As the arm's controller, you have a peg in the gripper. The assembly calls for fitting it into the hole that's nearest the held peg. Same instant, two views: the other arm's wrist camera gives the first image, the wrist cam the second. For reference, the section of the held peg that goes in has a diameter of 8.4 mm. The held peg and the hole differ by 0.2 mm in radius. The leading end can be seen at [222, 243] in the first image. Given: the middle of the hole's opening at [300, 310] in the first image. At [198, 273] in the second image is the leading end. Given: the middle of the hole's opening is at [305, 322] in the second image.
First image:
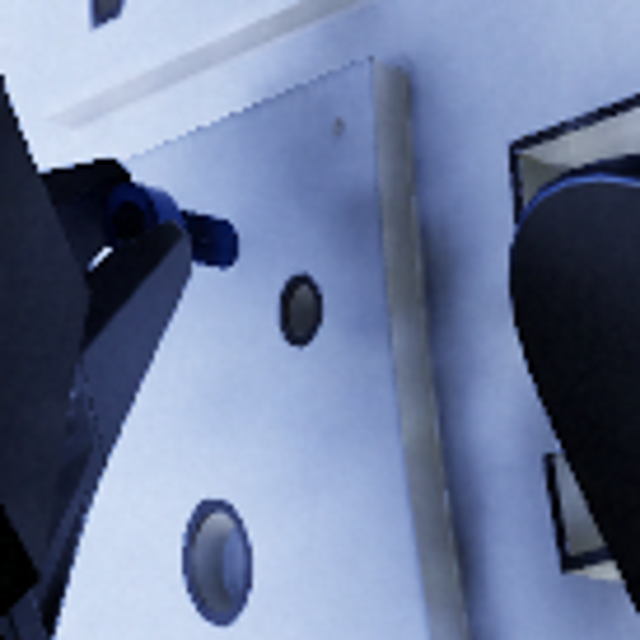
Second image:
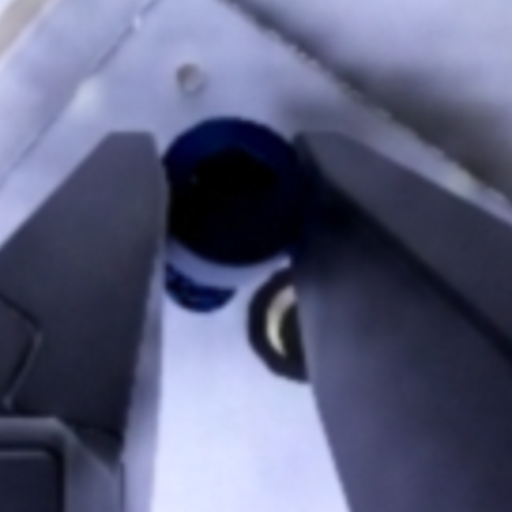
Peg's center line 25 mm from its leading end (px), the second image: [224, 206]

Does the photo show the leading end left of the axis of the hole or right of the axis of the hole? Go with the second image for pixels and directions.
Left

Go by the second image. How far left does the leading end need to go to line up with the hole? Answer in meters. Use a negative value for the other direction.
-0.0085
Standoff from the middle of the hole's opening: 0.0153 m
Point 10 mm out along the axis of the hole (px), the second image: [292, 310]
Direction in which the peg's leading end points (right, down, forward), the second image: [-0.01, 0.40, 0.91]

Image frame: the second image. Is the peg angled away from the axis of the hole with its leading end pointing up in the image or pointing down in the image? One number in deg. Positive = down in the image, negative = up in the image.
3

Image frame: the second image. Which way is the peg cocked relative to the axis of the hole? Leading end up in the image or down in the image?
Down
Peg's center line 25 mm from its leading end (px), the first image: [139, 226]

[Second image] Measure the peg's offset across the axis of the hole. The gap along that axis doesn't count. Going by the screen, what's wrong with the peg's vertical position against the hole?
It's high

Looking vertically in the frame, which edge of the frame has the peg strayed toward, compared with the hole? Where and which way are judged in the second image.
The top edge

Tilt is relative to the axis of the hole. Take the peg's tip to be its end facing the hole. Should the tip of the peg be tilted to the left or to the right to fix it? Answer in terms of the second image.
The tip should be tilted to the right.

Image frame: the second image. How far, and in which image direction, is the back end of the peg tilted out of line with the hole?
17° to the right
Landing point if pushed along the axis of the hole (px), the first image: [285, 265]
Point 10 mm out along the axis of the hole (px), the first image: [258, 297]
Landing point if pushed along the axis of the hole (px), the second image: [227, 295]

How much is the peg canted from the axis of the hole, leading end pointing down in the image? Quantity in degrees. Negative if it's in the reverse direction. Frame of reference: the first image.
-4

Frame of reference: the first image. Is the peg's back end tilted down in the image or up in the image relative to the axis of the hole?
Down
